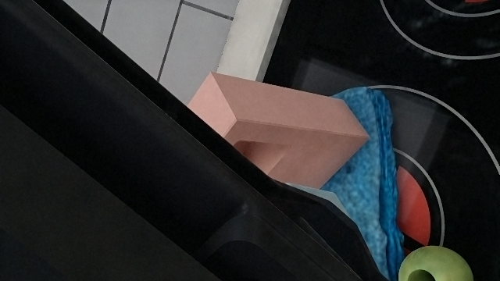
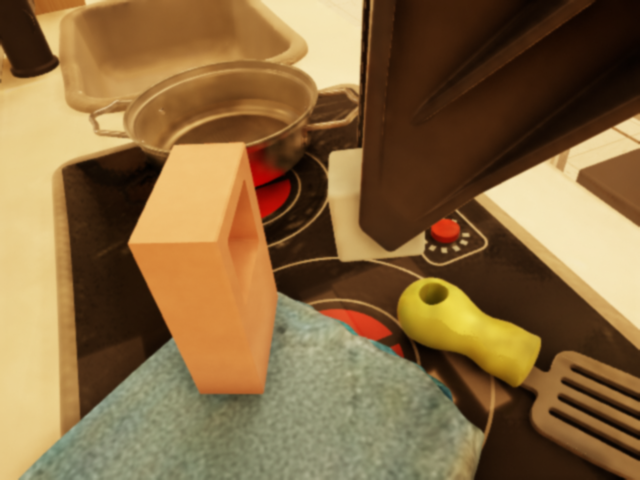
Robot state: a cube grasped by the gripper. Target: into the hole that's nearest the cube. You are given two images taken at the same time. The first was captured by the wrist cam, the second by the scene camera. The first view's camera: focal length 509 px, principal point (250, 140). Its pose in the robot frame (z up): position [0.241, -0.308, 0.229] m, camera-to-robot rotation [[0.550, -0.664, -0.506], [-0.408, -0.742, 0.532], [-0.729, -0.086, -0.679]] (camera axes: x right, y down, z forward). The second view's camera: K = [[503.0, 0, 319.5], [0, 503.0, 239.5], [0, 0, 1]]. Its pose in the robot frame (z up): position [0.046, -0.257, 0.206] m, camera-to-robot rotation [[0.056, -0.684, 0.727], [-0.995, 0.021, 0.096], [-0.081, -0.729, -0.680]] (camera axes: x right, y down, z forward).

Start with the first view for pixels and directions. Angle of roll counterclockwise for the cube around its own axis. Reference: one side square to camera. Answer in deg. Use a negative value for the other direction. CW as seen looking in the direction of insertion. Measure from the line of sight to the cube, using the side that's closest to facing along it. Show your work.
Across its leading end, its midline runs from (260, 235) to (311, 185)
Square to the camera, that would run from (249, 230) to (321, 192)
So it's rolled about 32° counterclockwise
Final answer: 32
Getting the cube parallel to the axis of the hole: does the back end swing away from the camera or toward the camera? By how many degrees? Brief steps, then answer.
If it were straight, the cube would be seen about 67° from end-on
It's seen about 62° from end-on
Its back end leans 67 - 62 = 5° toward the camera, so its leading end points away from the camera
Final answer: Away, 5°
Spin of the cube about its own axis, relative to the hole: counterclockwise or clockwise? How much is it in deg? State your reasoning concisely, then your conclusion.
Across its leading end, its midline runs from (260, 235) to (311, 185)
Matched to the hole, that would run from (263, 235) to (308, 184)
So it's rolled about 6° clockwise
Final answer: Clockwise, 6°
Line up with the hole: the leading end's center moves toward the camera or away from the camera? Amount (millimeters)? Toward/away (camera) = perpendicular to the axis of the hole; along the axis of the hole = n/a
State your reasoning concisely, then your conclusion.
The first view: leading end at (285, 211), hole at (245, 168)
The second view: leading end at (333, 206), hole at (245, 241)
Let g be the gap along the axis, d the offset away from the first view's camera, and s the offset to the right in the first view
s ≈ 4.8 mm
In the first view it looks 16.9 mm out along the axis: 0.87 g + 0.49 d - 0.01 s = 16.9
In the second view it looks -9.6 mm across the axis (down is positive): 1.0 d - 0.09 s = -9.6
Solving: g = 24.6 mm, d = -9.2 mm
Final answer: Away, 9.2 mm
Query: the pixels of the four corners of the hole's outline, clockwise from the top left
(237, 139), (293, 145), (251, 192), (196, 192)
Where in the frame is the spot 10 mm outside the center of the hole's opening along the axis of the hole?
(257, 191)
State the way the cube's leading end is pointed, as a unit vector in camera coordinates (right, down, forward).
[-0.37, -0.71, 0.60]
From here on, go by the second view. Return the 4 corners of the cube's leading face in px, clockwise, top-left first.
(328, 149), (338, 214), (338, 264), (326, 195)
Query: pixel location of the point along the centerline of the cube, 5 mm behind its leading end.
(350, 204)
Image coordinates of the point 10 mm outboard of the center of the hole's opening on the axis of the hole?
(280, 241)
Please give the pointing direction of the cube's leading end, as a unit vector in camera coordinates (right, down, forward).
[-0.99, 0.10, 0.12]
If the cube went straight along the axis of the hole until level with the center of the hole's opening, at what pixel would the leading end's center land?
(247, 208)
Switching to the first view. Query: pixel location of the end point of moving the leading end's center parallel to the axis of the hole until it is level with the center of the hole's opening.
(251, 149)
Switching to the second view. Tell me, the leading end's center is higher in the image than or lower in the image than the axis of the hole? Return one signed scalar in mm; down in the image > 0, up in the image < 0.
-9.5
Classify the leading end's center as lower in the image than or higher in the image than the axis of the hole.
Higher
